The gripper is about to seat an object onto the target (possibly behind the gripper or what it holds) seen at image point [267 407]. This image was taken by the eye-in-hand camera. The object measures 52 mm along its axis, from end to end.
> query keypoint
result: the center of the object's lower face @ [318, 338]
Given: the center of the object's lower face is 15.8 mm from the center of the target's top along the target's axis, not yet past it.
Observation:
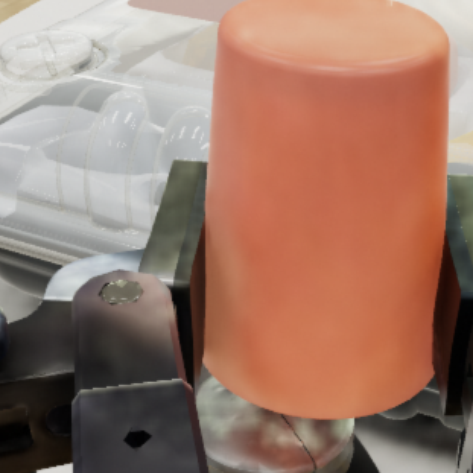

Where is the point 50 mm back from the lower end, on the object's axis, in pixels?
[333, 39]
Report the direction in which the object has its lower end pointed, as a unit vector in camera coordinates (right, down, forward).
[-0.04, 0.78, 0.62]
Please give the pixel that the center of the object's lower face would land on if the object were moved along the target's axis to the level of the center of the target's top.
[315, 407]
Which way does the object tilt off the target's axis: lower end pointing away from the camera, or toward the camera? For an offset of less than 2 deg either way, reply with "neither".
neither
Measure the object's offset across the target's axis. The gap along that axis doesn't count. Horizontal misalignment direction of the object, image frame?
right
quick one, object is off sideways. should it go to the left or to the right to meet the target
to the left
